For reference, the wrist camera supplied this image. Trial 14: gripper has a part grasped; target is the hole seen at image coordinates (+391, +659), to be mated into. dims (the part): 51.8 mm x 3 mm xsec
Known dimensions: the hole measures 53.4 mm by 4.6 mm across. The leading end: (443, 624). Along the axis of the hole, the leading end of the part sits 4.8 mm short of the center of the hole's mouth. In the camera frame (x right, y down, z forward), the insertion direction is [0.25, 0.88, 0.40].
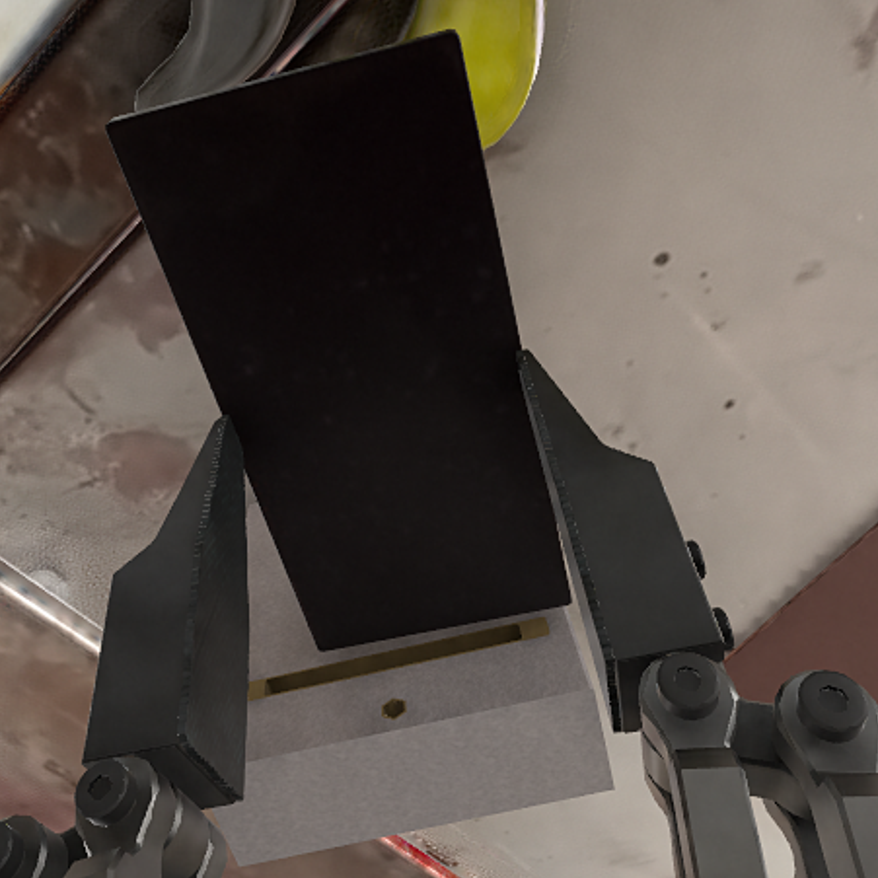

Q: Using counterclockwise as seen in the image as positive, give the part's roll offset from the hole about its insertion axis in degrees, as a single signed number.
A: -2.2
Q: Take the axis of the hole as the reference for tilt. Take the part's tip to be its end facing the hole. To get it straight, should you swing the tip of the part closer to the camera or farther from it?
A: closer
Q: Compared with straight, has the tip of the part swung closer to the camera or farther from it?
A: farther
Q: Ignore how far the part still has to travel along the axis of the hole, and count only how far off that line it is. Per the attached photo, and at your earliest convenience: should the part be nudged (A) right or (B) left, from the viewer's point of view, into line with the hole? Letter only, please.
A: B
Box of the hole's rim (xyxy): [263, 623, 522, 696]
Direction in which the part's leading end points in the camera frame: [0.24, 0.84, 0.49]
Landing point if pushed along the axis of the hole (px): (448, 643)
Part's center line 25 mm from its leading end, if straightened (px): (414, 523)
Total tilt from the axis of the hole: 5.4 degrees
